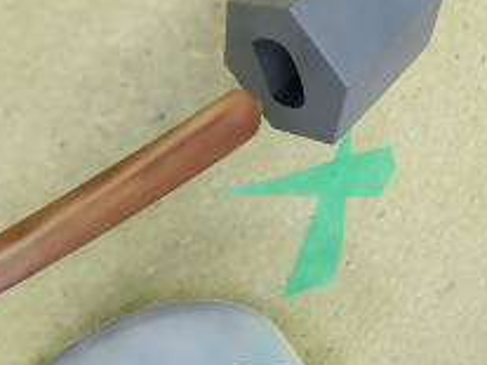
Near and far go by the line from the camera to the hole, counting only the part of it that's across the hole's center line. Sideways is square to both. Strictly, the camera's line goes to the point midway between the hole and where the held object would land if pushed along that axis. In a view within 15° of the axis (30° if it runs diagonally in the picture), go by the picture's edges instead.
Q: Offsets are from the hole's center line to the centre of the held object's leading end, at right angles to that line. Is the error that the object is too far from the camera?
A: Yes
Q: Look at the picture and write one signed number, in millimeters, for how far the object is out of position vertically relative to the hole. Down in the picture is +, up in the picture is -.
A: +1.4 mm
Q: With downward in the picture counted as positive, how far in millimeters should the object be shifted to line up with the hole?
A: -1.4 mm
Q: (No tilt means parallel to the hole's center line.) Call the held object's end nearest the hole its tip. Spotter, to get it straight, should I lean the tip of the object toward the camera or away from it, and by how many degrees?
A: Away from the camera, 8.2°
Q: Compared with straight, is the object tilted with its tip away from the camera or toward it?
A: It's tilted with its tip toward the camera.
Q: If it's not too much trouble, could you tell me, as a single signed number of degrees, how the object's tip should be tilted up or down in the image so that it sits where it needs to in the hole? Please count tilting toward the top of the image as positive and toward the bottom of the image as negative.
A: +6.6°
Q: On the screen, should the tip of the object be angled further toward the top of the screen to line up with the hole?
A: Yes
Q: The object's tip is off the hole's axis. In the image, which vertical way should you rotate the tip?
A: Up
